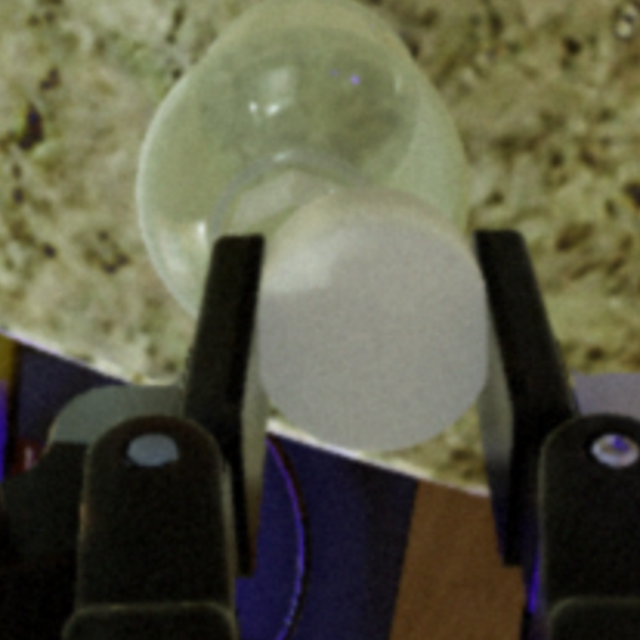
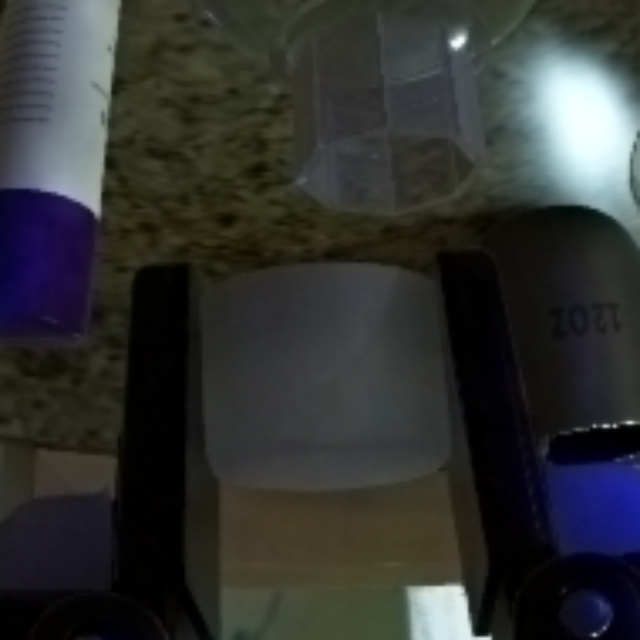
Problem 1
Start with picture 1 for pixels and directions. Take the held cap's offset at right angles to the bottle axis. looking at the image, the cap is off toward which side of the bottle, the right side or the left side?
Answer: the right side
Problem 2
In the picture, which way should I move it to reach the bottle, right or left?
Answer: left
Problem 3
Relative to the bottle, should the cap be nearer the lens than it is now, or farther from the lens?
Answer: Farther
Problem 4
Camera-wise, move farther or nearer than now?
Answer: Farther
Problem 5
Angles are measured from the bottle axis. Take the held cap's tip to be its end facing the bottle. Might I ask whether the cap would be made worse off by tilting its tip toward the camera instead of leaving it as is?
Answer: No
